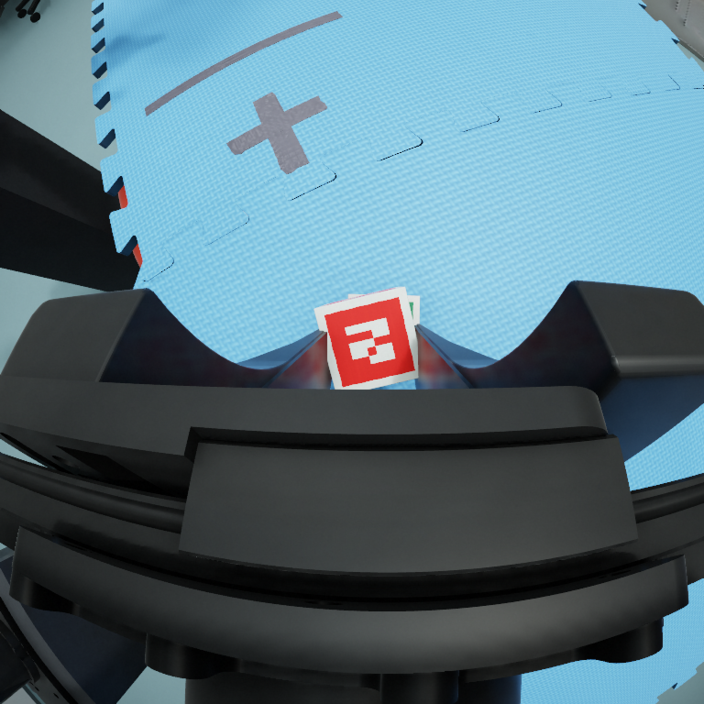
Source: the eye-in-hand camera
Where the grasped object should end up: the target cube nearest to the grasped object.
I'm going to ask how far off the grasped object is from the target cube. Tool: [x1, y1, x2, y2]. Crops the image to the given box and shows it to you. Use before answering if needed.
[290, 280, 460, 450]
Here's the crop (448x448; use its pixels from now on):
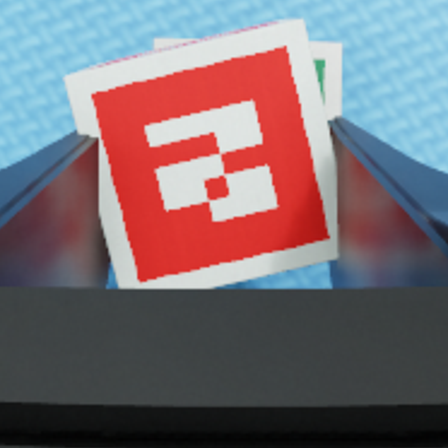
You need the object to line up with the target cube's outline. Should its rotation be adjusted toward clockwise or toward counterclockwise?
It should be adjusted toward clockwise.
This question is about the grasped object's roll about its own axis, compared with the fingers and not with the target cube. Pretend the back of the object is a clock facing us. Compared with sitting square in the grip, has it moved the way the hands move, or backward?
It has moved backward, 13°.
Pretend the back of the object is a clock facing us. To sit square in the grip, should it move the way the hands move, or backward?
It should move the way the hands move, 13°.
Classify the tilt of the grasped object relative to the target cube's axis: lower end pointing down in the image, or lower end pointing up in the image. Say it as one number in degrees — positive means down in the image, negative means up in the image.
-11
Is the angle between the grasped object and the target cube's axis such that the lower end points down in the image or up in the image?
Up
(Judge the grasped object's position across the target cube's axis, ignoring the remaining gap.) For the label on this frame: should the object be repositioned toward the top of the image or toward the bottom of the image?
Top
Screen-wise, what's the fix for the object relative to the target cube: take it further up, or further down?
Take it further up on the screen.
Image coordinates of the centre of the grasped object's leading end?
(213,136)
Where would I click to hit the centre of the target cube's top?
(245,134)
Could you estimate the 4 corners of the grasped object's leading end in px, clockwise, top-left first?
(95,64), (286,18), (330,208), (142,251)
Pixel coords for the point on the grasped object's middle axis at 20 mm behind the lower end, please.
(212,153)
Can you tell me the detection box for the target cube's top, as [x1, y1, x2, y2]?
[146, 36, 343, 233]
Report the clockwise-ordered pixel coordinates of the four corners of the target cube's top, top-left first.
(152,36), (343,41), (339,233), (146,227)
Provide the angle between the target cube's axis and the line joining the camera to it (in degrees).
4
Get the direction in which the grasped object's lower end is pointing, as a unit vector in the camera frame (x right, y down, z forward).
[0.06, -0.18, 0.98]
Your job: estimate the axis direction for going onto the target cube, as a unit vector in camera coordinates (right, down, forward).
[0.09, 0.01, 1.00]
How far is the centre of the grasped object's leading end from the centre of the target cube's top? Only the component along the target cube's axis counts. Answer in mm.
Unclear when looking along the axis: probably 0 to 15 mm. A look from the side would settle it.
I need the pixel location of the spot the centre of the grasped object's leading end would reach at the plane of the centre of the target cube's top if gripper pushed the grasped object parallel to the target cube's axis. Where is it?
(214,138)
